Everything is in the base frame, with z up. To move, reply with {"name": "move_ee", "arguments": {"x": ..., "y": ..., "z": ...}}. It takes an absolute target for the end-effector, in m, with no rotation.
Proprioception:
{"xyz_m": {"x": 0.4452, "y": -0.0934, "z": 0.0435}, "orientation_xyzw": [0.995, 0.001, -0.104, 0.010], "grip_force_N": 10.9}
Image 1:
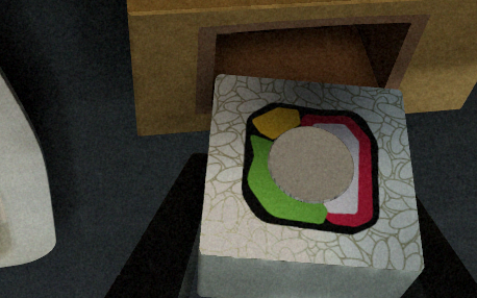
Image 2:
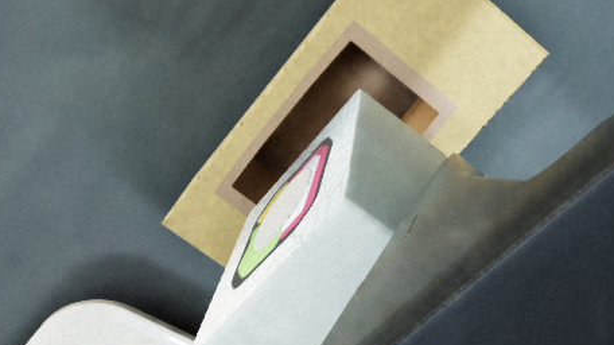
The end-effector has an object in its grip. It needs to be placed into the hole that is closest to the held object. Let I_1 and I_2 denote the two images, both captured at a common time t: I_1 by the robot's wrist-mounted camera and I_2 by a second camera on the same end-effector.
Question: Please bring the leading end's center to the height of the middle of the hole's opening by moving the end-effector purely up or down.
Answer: {"name": "move_ee", "arguments": {"x": 0.4452, "y": -0.0934, "z": 0.0350}}
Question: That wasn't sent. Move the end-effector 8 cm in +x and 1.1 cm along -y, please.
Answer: {"name": "move_ee", "arguments": {"x": 0.5252, "y": -0.1044, "z": 0.0435}}
